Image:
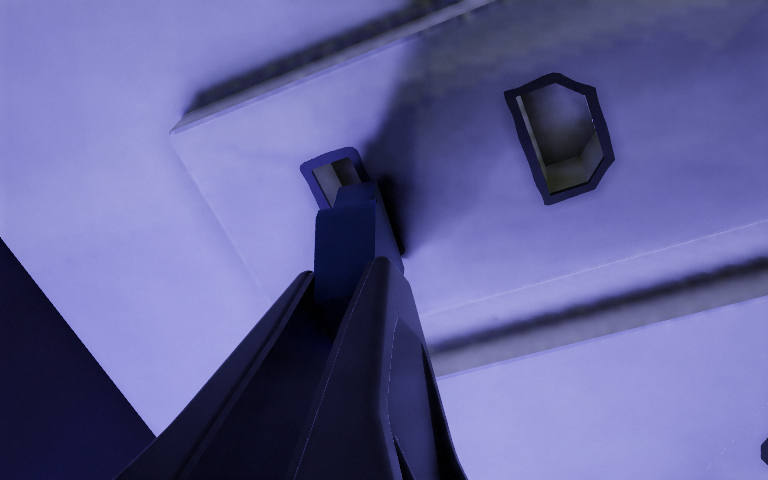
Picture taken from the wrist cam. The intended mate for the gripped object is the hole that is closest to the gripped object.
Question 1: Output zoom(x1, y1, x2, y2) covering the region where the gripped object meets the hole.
zoom(290, 100, 520, 330)
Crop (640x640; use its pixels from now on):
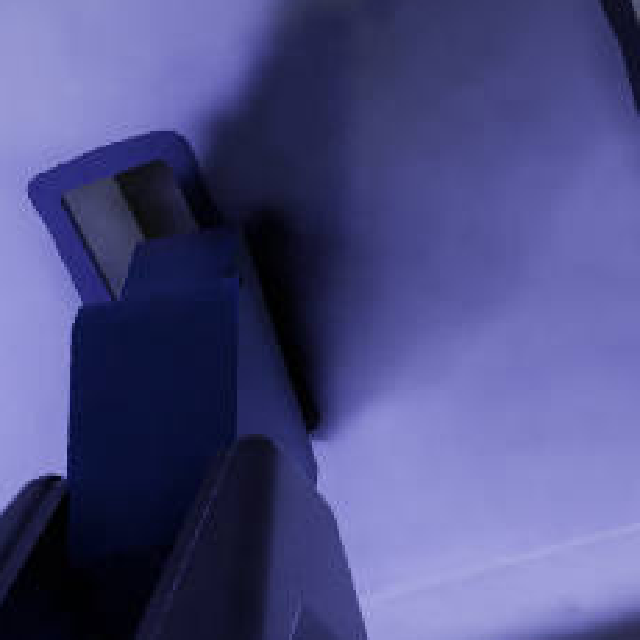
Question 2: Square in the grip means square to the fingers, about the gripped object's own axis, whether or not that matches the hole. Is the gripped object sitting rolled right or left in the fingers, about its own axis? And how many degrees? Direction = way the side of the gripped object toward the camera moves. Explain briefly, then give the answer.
Across its leading end, its midline runs from x=178, y=369 to x=281, y=350
Square in the fingers, that would run from x=179, y=370 to x=281, y=349
So it's rolled about 1° right
=> Right, 1 degree
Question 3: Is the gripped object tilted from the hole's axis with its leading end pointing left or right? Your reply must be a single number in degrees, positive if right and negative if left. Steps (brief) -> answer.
Leading end at x=229, y=360
10 mm back along its center line: x=209, y=450
If it were straight, that would be at x=207, y=447
The difference has a component of 2.7 px right
At about 17.23 px/mm, that's 2.7 / 17.23 = 0.2 mm
Its tail end leans asin(0.2 / 10) = 1° that way, so its leading end points left
=> -1
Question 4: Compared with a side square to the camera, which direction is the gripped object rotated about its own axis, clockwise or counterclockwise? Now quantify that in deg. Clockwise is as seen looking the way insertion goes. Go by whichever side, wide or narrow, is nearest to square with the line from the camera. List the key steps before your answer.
Across its leading end, its midline runs from x=178, y=369 to x=281, y=350
Square to the camera, that would run from x=177, y=348 to x=282, y=371
So it's rolled about 27° counterclockwise
=> Counterclockwise, 27 degrees
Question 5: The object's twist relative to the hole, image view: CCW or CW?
CW
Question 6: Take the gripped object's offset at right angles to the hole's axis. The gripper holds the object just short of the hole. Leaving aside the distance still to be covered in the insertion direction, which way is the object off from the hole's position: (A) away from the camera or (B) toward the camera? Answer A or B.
A
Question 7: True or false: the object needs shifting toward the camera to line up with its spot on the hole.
True
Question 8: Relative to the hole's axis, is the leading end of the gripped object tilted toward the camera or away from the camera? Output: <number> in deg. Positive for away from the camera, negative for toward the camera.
-1
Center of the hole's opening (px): x=175, y=307
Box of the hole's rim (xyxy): [54, 154, 290, 445]
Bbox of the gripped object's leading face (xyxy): [134, 221, 319, 487]
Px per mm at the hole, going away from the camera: 13.8
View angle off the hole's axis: 30 degrees
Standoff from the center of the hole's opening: 2.2 mm
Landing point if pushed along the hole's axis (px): x=234, y=342
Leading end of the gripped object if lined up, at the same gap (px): x=170, y=324
